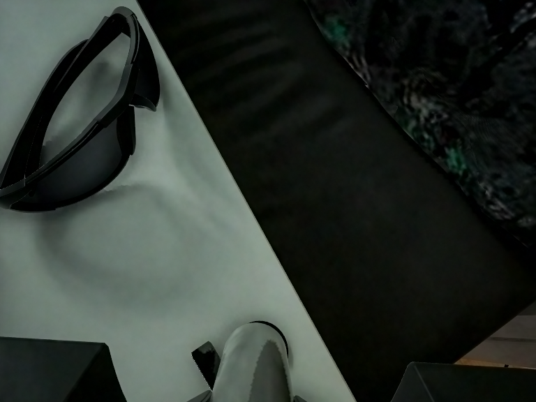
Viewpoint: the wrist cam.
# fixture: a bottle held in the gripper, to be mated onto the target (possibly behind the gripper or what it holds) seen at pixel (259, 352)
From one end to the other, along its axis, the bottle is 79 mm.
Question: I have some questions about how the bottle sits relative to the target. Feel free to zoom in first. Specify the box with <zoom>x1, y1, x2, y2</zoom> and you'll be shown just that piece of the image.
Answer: <zoom>170, 252, 320, 402</zoom>
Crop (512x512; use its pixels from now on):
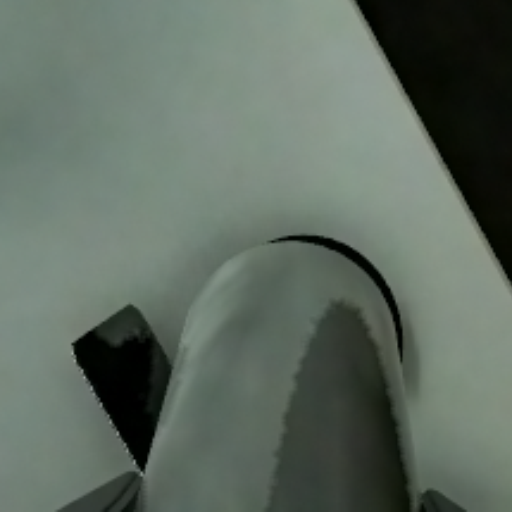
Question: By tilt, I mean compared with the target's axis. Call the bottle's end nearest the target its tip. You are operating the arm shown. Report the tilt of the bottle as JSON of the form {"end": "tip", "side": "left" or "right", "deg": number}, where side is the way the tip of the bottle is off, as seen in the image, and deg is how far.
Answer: {"end": "tip", "side": "right", "deg": 11}
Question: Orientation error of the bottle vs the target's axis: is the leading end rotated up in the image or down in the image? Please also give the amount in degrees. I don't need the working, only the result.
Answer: Up, 18°
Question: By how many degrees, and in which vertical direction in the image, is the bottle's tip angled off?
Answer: 18° up
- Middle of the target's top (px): [304, 342]
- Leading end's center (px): [289, 349]
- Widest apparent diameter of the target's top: 223 px
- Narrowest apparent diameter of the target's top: 198 px
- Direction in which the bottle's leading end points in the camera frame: [-0.01, 0.01, 1.00]
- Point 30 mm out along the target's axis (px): [346, 358]
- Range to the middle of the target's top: 21.3 cm
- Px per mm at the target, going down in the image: 6.8
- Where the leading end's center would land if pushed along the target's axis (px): [274, 342]
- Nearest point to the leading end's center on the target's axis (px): [320, 349]
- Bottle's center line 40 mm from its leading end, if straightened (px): [350, 375]
